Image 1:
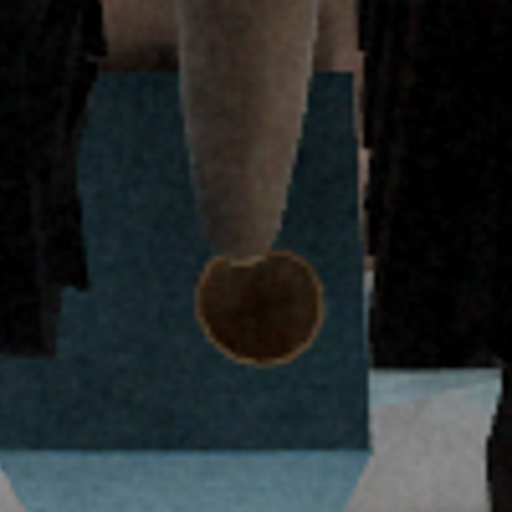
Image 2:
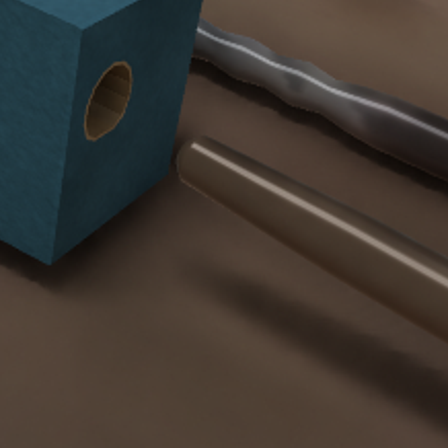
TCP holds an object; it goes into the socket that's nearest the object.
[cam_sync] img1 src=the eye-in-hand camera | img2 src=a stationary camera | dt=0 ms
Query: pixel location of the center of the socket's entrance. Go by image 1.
(258, 303)
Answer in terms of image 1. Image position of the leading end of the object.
(239, 228)
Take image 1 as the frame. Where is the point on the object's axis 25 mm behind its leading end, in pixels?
(244, 67)
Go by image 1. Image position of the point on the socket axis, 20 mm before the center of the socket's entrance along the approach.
(268, 223)
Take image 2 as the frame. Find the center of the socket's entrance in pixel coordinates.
(109, 101)
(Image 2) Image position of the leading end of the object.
(182, 152)
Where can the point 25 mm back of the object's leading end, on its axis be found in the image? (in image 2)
(377, 262)
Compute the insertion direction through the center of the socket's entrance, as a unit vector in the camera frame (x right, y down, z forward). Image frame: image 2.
[-0.84, -0.44, 0.32]
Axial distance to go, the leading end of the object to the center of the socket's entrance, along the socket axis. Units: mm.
9.4 mm
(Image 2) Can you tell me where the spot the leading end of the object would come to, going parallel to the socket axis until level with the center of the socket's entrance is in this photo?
(113, 119)
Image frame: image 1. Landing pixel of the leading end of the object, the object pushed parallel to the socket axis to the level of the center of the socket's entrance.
(236, 266)
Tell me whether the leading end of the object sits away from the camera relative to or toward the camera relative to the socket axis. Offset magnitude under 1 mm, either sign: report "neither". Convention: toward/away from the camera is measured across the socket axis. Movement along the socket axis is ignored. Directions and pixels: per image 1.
away
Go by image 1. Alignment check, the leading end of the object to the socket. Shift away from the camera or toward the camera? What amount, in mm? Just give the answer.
toward, 2.9 mm
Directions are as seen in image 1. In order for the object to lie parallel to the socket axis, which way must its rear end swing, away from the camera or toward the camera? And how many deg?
toward, 5°
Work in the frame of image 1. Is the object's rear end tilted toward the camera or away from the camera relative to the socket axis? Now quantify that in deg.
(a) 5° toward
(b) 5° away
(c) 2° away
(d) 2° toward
b
